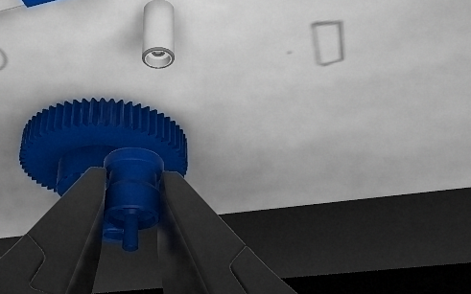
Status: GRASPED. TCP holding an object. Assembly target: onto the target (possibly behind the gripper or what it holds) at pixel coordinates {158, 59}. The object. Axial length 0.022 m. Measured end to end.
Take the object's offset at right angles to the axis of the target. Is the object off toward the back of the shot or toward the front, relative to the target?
Toward the back

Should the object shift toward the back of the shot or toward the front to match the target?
Toward the front

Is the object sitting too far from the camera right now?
Yes

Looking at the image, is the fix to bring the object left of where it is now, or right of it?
The fix is to bring it right.

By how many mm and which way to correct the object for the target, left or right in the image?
5.5 mm right

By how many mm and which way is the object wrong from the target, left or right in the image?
5.5 mm left
